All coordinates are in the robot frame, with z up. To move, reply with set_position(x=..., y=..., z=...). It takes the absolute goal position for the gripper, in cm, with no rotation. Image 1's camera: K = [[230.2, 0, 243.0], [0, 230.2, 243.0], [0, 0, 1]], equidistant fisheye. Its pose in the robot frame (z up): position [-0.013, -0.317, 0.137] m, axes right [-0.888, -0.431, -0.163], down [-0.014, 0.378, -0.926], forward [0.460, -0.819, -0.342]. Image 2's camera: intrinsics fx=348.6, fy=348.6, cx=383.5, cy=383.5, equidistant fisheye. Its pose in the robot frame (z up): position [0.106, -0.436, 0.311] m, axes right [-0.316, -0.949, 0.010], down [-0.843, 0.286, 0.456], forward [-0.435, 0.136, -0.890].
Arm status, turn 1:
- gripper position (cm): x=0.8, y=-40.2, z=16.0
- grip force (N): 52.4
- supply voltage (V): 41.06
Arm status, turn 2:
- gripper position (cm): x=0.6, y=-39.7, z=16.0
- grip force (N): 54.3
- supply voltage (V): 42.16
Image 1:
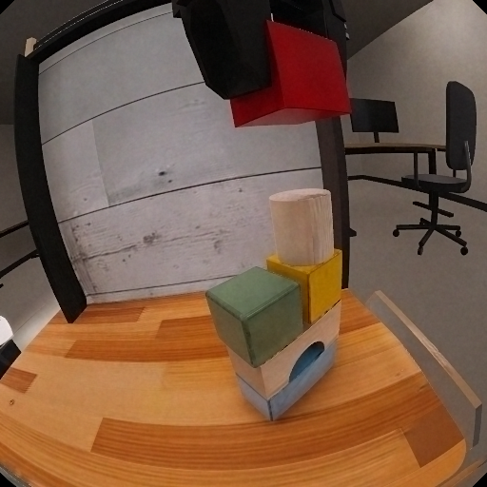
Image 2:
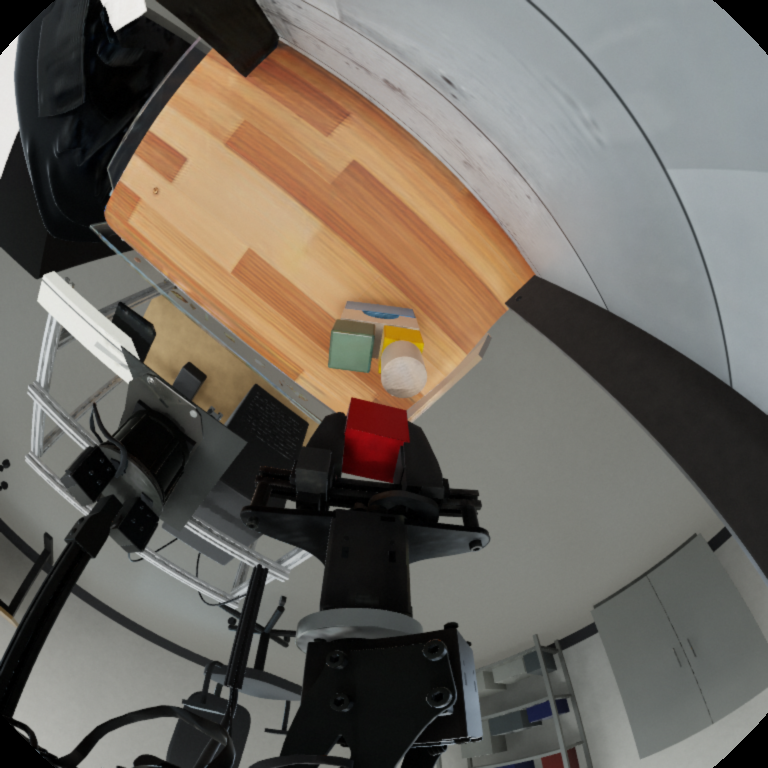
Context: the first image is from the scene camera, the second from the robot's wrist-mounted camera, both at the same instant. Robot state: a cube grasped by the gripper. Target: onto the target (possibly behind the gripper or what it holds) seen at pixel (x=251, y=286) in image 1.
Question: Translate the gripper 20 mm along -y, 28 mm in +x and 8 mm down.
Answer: set_position(x=3.4, y=-41.7, z=15.2)
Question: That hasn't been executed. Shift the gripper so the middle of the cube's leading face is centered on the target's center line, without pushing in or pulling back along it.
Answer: set_position(x=2.8, y=-38.8, z=16.0)
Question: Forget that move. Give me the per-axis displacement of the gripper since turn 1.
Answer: x=-0.2, y=0.5, z=0.0
